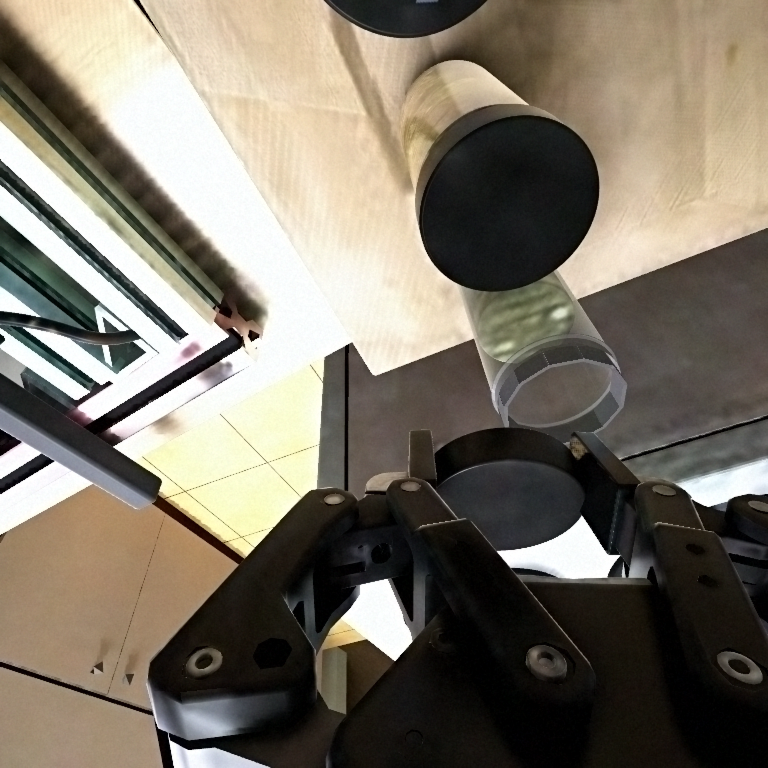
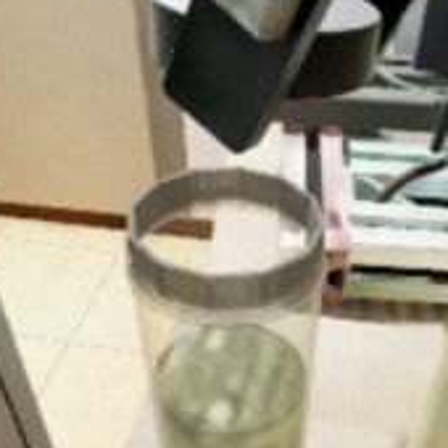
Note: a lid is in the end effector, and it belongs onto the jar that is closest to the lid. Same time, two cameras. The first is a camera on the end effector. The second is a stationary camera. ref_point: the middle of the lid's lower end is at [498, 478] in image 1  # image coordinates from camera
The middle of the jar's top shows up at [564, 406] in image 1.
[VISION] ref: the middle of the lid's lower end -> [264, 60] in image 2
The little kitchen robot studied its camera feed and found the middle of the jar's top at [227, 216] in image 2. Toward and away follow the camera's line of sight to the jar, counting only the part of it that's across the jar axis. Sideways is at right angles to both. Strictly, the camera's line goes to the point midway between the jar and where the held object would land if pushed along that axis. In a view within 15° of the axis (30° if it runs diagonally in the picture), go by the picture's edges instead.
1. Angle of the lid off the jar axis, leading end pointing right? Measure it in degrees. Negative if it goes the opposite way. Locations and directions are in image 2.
-2

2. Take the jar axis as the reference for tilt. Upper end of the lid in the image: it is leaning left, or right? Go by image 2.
right

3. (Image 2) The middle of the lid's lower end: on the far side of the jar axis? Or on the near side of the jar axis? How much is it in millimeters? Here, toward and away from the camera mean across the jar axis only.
28.2 mm to the far side

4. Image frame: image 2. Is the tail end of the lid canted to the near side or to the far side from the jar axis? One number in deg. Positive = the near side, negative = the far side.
-5

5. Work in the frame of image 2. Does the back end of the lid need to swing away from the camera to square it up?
No

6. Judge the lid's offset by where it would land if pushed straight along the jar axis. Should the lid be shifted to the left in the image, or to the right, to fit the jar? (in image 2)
It should be shifted to the left.

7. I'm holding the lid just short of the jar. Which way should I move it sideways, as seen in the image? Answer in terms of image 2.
Left.

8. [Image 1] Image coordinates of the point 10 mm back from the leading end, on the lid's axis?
[502, 503]

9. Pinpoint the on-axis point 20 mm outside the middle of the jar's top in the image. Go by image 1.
[584, 448]

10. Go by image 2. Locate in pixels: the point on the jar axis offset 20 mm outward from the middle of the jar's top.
[225, 131]

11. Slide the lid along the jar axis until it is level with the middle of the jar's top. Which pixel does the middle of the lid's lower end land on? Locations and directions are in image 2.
[262, 154]

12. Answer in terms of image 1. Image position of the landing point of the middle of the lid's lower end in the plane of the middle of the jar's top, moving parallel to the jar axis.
[483, 427]
